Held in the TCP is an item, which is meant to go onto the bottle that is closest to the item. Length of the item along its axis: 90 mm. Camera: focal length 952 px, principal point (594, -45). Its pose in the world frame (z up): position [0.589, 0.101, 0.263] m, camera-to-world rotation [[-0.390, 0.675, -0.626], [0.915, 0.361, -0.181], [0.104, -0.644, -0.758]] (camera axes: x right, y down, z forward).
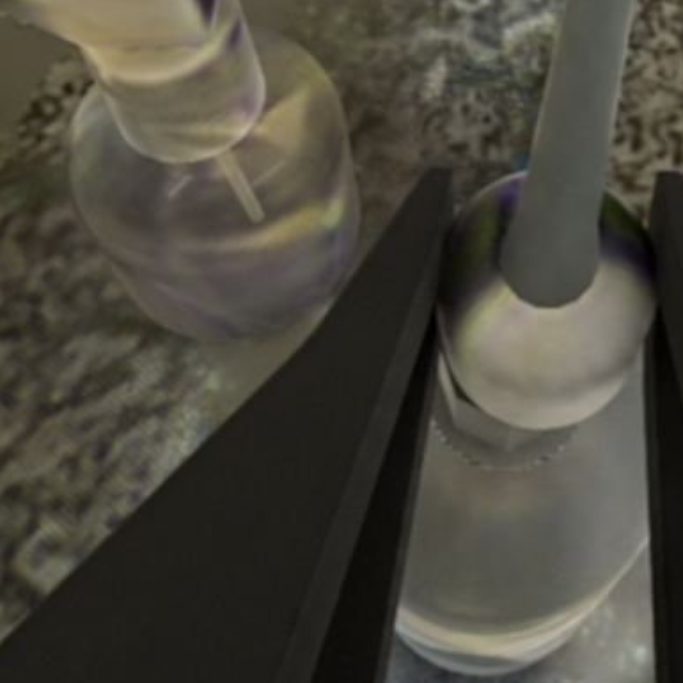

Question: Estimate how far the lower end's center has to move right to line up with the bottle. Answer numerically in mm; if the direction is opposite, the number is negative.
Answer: -3.5
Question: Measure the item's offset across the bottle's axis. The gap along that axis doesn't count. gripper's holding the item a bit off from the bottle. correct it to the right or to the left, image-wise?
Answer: to the left
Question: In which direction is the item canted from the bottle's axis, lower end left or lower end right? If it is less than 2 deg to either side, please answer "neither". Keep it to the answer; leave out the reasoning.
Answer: neither
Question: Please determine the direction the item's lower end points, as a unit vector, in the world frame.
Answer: [-0.07, 0.00, -1.00]
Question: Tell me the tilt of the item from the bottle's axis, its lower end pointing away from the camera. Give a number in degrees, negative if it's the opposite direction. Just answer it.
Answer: +4.0
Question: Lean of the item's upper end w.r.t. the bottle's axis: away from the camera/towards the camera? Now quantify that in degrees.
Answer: Towards, 4.0 deg
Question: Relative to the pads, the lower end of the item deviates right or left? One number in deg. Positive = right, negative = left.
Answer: +0.1
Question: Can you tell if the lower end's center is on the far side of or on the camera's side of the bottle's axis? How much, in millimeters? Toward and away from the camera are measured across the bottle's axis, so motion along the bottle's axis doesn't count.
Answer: Camera's side, 0.1 mm
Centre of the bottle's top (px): (512, 341)
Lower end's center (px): (542, 320)
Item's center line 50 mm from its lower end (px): (562, 152)
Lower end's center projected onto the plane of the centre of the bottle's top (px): (538, 345)
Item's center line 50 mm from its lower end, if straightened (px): (578, 117)
